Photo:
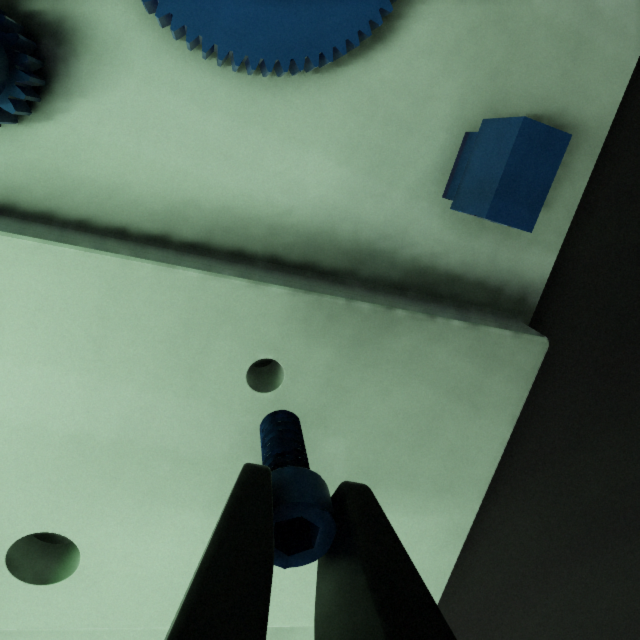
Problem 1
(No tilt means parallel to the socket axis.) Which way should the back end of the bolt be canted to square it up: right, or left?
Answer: It should be canted right.
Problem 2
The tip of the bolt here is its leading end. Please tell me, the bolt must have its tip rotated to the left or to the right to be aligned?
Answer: To the left.
